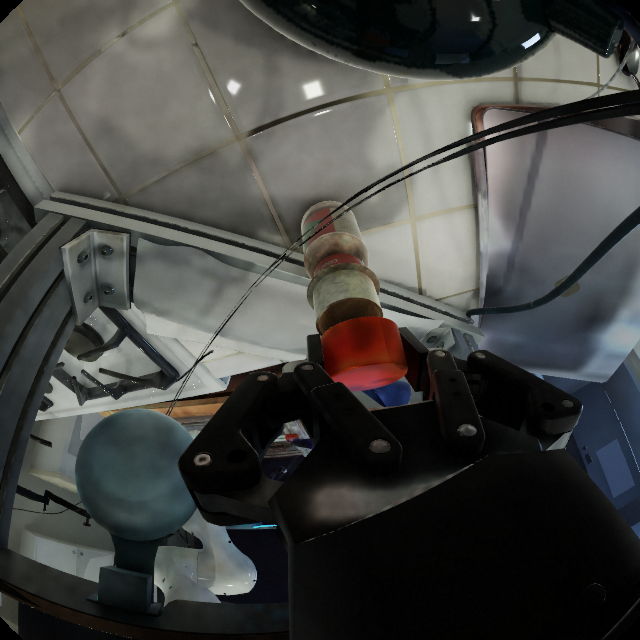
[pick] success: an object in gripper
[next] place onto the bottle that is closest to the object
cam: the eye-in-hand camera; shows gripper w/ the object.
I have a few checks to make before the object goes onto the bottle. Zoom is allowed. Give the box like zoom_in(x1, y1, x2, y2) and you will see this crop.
zoom_in(320, 290, 450, 420)
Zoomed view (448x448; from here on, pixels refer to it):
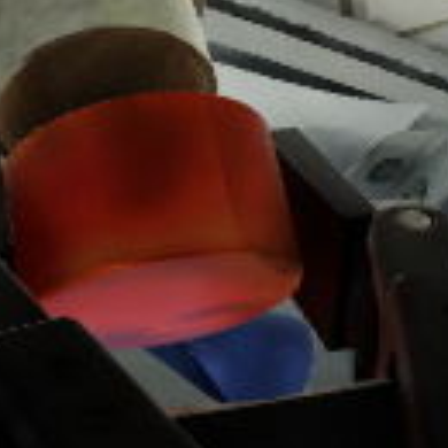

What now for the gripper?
Tilt the object's tail end 13° nearer to the camera, pivoting on its leading end. Shift the object 3.5 mm to the left and 3.1 mm nearer to the camera. Then slide it straight on.
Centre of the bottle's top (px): x=103, y=111
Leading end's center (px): x=136, y=160
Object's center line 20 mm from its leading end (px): x=158, y=279
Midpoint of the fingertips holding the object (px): x=128, y=189
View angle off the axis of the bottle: 49°
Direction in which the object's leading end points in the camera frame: [-0.11, -0.86, 0.50]
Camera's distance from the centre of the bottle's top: 16.6 cm
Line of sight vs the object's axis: 65°
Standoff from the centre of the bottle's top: 8.7 mm
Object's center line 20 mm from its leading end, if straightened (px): x=159, y=265
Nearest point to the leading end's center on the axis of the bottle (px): x=112, y=153
